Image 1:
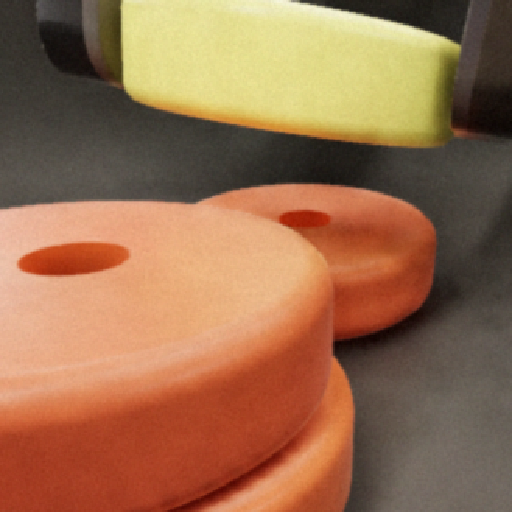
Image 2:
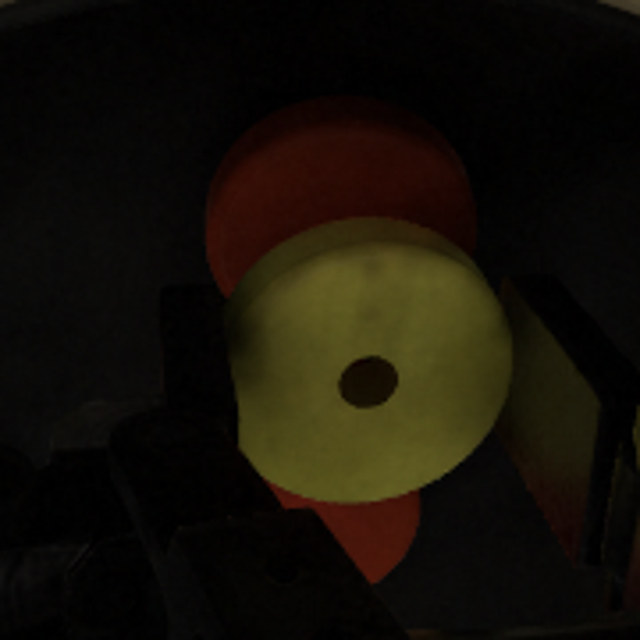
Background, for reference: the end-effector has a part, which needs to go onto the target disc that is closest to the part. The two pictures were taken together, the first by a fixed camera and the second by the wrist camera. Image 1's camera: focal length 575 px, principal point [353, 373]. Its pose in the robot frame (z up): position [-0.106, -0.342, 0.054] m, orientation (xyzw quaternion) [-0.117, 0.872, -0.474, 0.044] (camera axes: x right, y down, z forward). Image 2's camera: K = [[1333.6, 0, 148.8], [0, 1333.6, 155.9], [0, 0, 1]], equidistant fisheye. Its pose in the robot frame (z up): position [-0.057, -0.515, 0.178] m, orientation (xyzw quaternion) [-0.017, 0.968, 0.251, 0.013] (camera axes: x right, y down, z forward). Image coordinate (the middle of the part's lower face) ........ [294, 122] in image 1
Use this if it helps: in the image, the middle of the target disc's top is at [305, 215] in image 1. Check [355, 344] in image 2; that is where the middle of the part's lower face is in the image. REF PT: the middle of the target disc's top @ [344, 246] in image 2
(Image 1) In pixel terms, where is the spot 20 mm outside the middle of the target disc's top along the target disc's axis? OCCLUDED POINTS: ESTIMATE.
[304, 53]
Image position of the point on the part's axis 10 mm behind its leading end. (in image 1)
[303, 25]
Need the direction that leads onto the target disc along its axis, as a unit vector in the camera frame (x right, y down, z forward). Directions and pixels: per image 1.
[-0.03, 0.84, 0.55]
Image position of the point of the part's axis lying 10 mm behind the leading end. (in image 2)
[369, 384]
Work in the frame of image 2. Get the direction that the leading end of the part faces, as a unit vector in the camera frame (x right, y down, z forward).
[-0.04, -0.35, 0.93]
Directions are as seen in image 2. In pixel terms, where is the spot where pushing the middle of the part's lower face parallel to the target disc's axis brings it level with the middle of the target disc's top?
[346, 286]
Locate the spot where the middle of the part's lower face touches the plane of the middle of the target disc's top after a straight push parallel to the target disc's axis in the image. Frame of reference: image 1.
[296, 231]
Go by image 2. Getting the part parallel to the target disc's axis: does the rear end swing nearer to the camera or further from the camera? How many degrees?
further, 7 degrees
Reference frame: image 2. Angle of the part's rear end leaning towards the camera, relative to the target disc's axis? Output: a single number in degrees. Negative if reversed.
7
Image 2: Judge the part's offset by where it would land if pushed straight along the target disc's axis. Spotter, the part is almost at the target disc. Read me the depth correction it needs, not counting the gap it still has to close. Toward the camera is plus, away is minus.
+6.7 mm
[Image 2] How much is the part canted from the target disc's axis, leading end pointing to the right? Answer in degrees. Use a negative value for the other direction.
-6
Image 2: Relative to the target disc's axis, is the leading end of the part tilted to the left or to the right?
left
